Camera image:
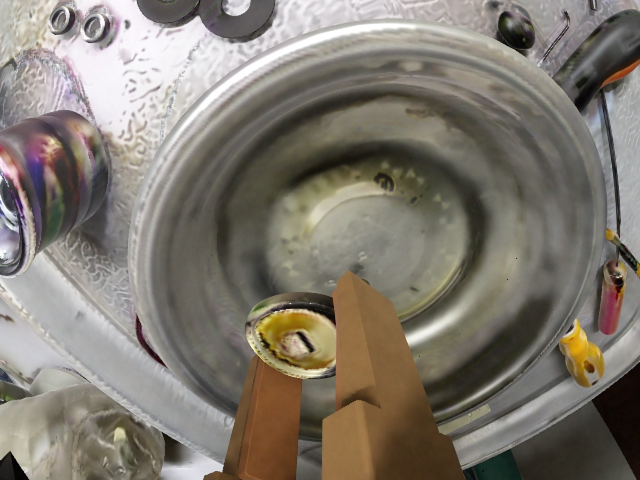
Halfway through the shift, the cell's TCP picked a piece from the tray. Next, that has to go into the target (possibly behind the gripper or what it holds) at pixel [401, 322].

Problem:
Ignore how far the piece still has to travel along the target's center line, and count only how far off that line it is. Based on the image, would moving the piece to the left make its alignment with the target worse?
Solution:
Yes
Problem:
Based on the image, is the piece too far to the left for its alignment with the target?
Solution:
Yes
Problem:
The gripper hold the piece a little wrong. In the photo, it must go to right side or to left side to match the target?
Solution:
Right side
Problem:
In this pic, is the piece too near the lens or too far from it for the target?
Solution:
Too near
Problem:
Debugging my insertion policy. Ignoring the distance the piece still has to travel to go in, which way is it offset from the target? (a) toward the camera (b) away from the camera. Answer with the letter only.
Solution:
a
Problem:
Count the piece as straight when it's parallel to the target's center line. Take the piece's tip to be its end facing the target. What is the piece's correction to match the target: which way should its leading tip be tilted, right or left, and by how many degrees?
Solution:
Left, 3.6 degrees
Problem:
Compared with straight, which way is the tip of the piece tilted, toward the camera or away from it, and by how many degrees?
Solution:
Away from the camera, 1.7°
